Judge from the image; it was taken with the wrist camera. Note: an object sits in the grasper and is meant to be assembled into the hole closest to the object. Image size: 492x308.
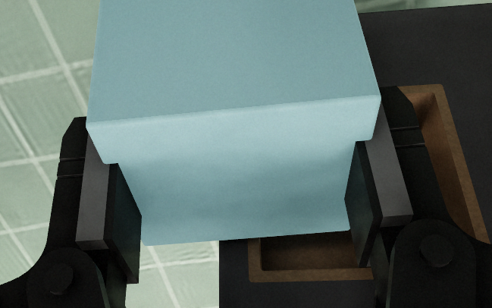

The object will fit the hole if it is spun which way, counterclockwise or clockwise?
clockwise

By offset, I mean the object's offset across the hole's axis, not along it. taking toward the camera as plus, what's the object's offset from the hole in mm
-1.6 mm

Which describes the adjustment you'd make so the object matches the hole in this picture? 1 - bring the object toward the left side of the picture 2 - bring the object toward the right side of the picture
2

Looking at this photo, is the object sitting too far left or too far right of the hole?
It's sitting too far left.

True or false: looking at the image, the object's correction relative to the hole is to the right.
True
